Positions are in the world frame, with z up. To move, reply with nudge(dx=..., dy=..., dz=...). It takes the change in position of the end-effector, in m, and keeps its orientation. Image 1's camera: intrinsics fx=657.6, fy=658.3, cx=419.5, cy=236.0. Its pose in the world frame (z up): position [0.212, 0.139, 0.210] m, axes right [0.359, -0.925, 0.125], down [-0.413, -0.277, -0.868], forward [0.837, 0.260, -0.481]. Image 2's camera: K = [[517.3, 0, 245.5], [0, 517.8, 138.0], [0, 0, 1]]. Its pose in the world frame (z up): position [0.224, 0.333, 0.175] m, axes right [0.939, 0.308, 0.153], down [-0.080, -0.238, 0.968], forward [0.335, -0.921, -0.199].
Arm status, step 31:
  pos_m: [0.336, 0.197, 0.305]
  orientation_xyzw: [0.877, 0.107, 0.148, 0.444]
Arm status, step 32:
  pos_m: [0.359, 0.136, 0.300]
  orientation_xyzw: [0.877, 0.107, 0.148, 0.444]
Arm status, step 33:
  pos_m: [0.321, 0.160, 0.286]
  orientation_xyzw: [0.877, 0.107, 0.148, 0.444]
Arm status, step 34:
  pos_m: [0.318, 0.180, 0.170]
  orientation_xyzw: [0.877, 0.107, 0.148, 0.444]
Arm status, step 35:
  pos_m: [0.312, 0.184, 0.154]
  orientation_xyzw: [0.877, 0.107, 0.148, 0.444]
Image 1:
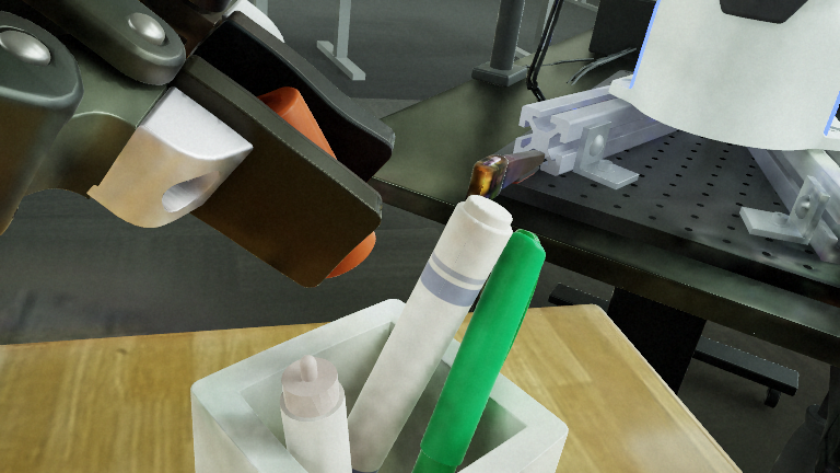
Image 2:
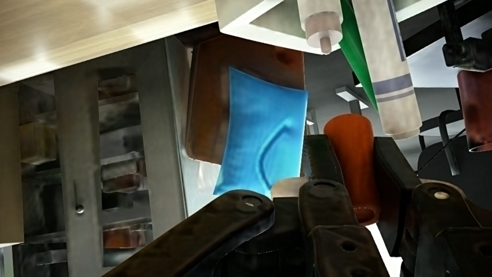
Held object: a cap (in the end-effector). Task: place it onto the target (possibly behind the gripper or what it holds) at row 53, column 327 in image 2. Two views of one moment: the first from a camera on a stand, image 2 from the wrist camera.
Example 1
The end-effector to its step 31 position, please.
nudge(dx=0.024, dy=0.013, dz=0.151)
